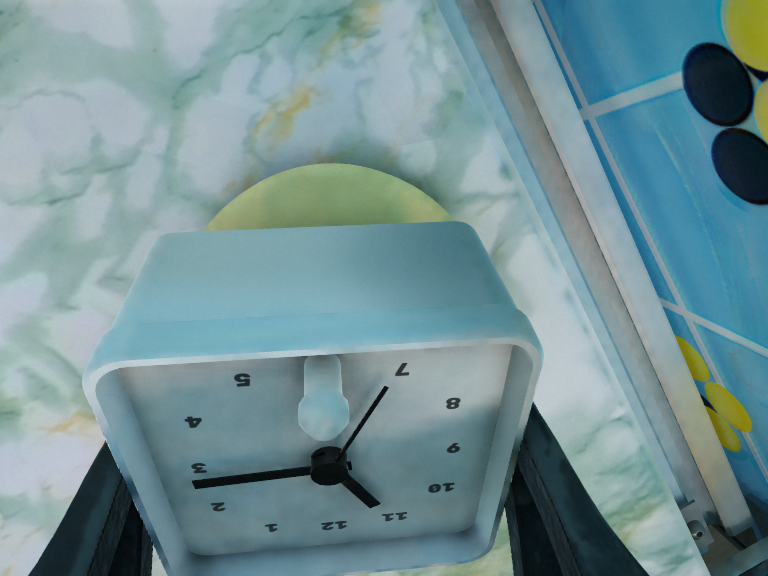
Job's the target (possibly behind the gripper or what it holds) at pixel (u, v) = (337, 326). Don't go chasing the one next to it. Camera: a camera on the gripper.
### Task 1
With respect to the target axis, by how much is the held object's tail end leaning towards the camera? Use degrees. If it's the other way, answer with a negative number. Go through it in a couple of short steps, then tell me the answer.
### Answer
Leading end at (325, 345)
50 mm back along its center line: (331, 517)
If it were straight, that would be at (330, 429)
The difference has a component of 100.1 px further from the camera
At about 4.7 px/mm, that's 100.1 / 4.7 = 21.3 mm
Its tail end leans asin(21.3 / 50) = 25° that way, so its leading end points nearer to the camera
Final answer: -25

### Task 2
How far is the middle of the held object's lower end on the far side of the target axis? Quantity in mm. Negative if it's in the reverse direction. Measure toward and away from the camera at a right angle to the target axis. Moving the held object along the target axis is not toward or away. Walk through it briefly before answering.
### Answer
Leading end at (325, 345), target at (337, 326)
Gap along the axis ≈ 29.1 mm
Pushed straight on, it lands at (323, 317)
Its miss has a component of 10.8 px nearer to the camera
Scale that way ≈ 3.0 px/mm
Offset = 10.8 / 3.0 = 3.6 mm
Final answer: -3.6

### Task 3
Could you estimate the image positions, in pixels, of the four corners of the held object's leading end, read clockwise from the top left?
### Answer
(144, 230), (481, 216), (451, 426), (204, 444)

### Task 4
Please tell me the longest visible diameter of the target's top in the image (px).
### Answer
311

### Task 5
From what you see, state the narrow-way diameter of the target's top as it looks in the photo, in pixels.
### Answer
295

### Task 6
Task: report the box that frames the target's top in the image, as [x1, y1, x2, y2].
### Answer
[176, 168, 488, 466]

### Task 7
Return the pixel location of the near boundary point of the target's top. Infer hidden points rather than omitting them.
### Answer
(320, 168)

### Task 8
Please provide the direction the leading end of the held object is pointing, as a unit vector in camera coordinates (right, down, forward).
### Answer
[-0.11, -0.61, 0.79]

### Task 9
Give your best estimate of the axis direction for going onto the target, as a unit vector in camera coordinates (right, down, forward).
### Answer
[-0.12, -0.21, 0.97]

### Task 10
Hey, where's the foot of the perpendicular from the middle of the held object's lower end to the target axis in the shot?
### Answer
(341, 356)

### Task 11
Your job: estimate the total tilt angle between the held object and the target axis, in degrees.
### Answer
25
